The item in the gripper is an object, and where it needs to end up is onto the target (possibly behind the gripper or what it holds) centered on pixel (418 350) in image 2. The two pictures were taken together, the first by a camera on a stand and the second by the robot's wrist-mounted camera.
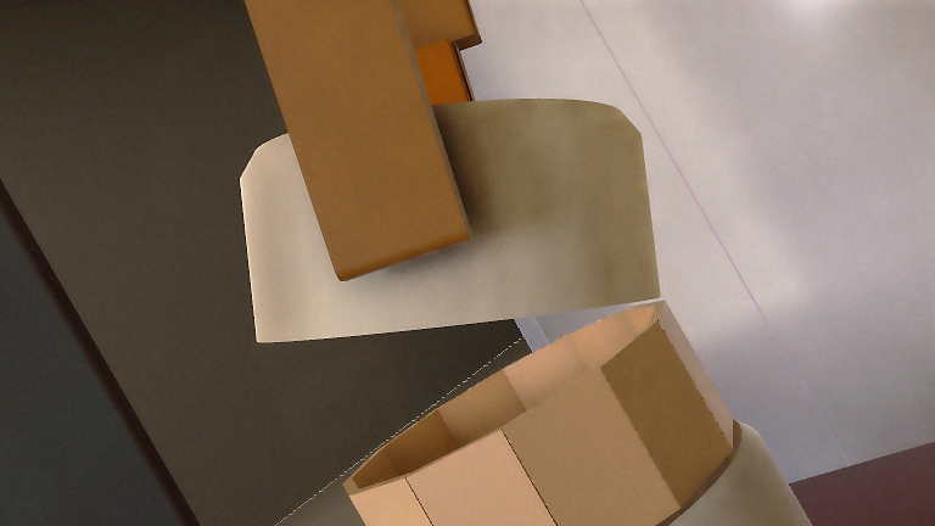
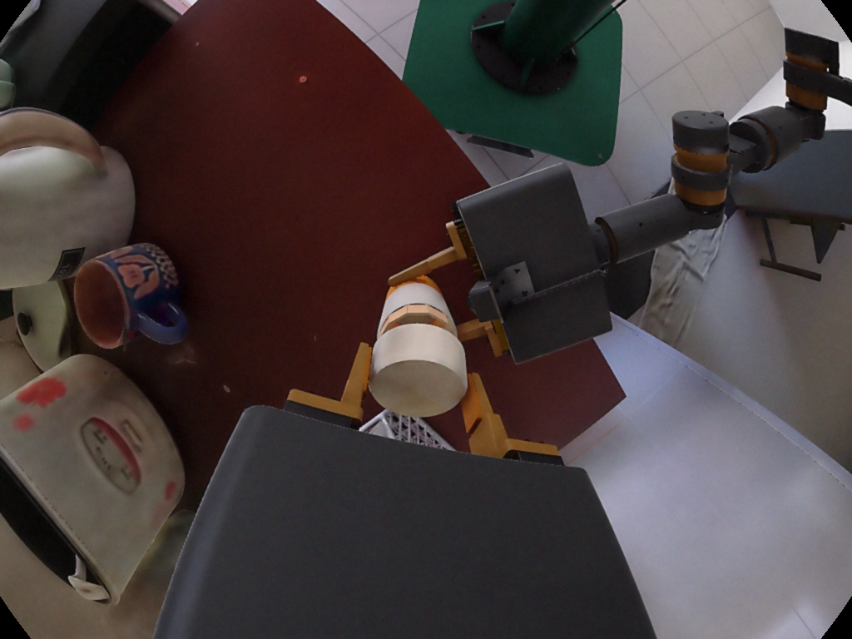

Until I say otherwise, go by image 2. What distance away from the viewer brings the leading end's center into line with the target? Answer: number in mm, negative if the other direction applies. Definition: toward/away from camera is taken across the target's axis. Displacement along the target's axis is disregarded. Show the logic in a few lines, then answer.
Image 2: leading end at [418, 358], target at [418, 350]
Image 1: leading end at [459, 318], target at [502, 392]
Let g be the gap along the axis, d the offset away from image 2's camera, and s the offset to the right in image 2
s ≈ 0.0 mm
In image 2 it looks 4.1 mm out along the axis: 0.38 g + 0.93 d = 4.1
In image 1 it looks 10.9 mm out along the axis: 0.99 g + 0.03 d + 0.13 s = 10.9
Solving: g = 11.0 mm, d = -0.1 mm
Answer: 0.1

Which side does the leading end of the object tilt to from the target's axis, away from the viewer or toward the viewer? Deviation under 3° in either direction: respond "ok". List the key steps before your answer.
If it were straight, the object would be seen about 23° from end-on
It's seen about 47° from end-on
Its back end leans 47 - 23 = 24° away from the viewer, so its leading end points toward the viewer
Answer: toward

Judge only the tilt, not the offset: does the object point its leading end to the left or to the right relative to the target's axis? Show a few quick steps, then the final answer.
Leading end at [418, 358]
20 mm back along its center line: [417, 386]
If it were straight, that would be at [419, 374]
The difference has a component of 3.4 px to the left
At about 1.97 px/mm, that's 3.4 / 1.97 = 1.7 mm
Its back end leans asin(1.7 / 20) = 5° that way, so its leading end points to the right
Answer: right
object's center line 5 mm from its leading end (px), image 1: [455, 280]
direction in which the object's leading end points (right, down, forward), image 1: [0.11, 0.99, -0.03]
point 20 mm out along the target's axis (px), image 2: [419, 365]
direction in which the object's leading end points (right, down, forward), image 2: [0.02, -0.65, 0.76]
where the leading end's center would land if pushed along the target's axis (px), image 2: [418, 350]
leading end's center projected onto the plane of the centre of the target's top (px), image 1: [502, 392]

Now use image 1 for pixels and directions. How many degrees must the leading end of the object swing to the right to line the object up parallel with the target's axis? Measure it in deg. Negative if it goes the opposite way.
24

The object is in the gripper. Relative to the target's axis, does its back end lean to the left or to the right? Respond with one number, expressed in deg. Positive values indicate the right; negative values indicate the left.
24

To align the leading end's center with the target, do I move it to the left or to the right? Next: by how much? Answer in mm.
0.0 mm
